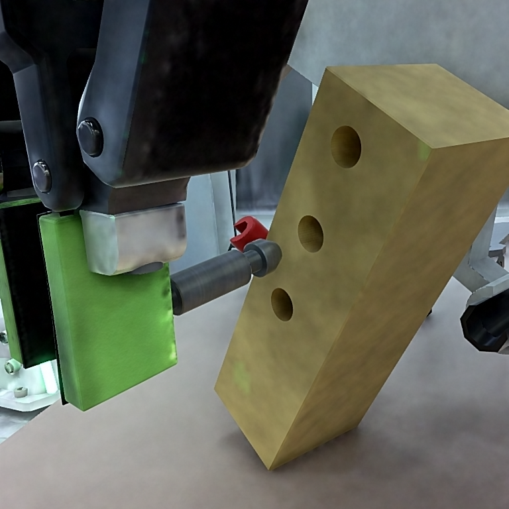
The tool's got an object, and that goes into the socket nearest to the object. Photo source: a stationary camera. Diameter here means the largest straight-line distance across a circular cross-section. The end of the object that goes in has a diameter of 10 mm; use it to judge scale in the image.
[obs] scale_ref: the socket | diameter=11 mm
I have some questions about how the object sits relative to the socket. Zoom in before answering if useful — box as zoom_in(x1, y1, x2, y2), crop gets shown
zoom_in(150, 100, 390, 340)
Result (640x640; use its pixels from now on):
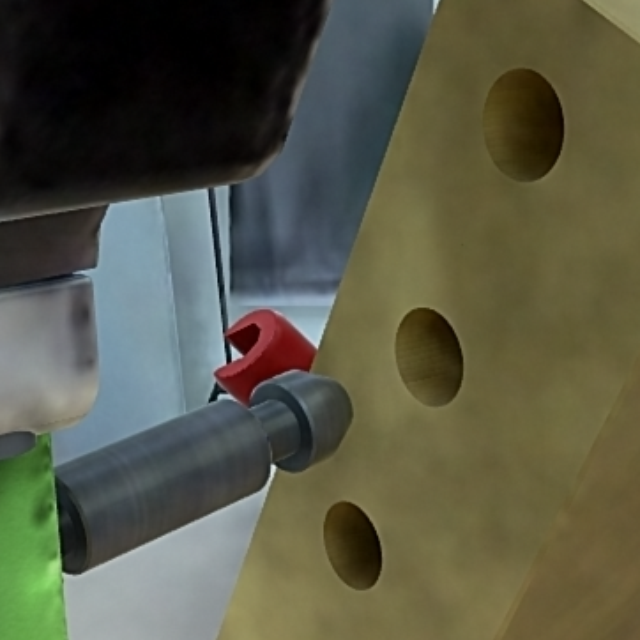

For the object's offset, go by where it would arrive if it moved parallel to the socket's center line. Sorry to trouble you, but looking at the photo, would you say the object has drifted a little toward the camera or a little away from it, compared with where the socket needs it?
away

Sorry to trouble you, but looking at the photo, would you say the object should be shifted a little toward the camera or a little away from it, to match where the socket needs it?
toward

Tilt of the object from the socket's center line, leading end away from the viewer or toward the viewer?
Away

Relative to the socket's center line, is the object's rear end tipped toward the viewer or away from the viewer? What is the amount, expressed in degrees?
4 degrees toward

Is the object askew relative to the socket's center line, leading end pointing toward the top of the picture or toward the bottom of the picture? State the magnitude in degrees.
7 degrees up

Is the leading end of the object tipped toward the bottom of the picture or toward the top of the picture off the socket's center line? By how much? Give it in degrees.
7 degrees up

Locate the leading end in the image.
[333, 404]

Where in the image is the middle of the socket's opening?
[428, 357]

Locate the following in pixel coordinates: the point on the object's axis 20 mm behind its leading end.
[189, 466]

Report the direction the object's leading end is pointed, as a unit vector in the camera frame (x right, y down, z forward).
[0.72, -0.30, 0.63]

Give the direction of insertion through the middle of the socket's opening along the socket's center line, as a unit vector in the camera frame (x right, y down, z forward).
[0.80, -0.20, 0.57]

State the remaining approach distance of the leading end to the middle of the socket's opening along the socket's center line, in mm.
13 mm

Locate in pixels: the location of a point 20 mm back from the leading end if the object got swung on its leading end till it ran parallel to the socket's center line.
[173, 444]

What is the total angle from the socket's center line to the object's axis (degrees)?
8
